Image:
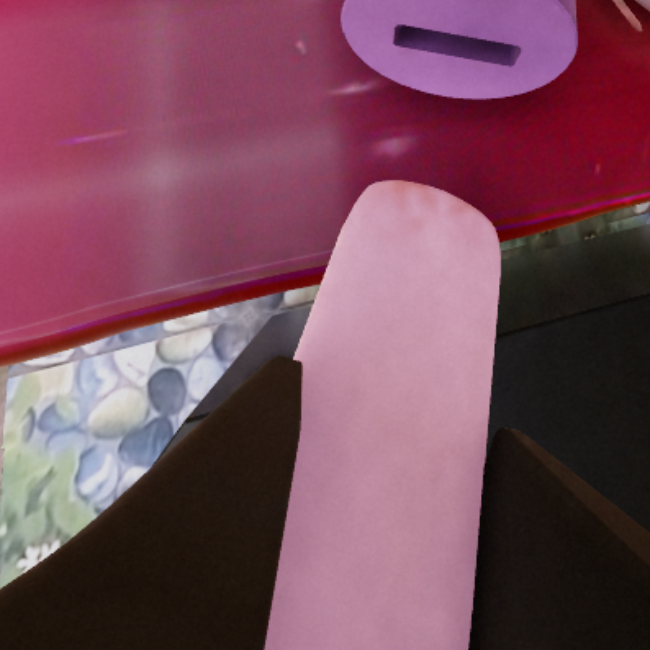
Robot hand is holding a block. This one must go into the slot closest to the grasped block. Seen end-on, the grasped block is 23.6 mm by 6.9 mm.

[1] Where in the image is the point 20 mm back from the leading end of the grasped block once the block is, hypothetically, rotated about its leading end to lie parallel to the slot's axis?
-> (411, 349)

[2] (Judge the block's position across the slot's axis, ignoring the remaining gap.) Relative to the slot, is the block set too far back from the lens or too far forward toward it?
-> Too far back from the lens, 3 mm.

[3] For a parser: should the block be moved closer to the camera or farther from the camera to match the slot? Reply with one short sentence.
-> It should be moved closer to the camera.

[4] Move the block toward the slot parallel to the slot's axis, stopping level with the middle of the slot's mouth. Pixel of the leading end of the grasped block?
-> (453, 53)

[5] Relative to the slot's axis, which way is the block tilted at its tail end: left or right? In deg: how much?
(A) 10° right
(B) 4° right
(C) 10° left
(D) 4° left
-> D

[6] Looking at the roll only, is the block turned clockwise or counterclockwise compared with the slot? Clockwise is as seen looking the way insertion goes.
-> clockwise

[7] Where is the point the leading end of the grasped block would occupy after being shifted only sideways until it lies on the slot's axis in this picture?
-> (436, 190)

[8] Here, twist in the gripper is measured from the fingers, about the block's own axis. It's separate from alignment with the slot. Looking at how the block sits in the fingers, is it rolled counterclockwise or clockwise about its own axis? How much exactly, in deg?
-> 1° counterclockwise

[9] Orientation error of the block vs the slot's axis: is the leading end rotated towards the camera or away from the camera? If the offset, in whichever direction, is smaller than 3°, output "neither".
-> away

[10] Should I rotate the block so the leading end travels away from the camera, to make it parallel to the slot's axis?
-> no

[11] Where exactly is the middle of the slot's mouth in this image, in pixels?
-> (456, 46)

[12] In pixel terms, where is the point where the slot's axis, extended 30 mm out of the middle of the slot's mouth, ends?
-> (434, 210)

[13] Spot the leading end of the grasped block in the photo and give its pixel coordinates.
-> (433, 195)

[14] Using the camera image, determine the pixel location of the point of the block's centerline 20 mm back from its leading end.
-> (400, 342)
